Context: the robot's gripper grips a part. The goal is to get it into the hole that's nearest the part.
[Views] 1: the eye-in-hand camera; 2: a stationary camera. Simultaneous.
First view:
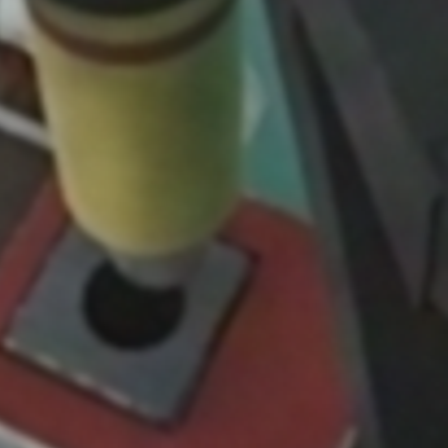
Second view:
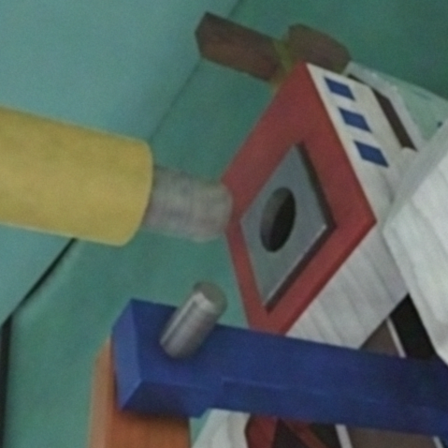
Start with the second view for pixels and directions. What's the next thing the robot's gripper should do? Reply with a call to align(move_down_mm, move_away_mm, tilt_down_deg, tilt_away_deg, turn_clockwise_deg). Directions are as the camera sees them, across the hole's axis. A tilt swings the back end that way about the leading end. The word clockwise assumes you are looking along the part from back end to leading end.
align(-1.7, -4.9, -2, 0, 0)
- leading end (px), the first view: (162, 246)
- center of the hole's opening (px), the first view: (134, 300)
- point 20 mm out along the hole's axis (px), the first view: (125, 240)
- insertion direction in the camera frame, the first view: [0.00, 0.57, 0.82]
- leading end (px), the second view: (219, 212)
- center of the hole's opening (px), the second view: (277, 219)
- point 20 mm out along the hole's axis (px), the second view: (197, 198)
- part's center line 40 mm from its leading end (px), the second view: (41, 173)
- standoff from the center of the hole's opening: 12 mm
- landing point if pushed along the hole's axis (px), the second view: (264, 224)
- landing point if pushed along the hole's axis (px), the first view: (166, 280)
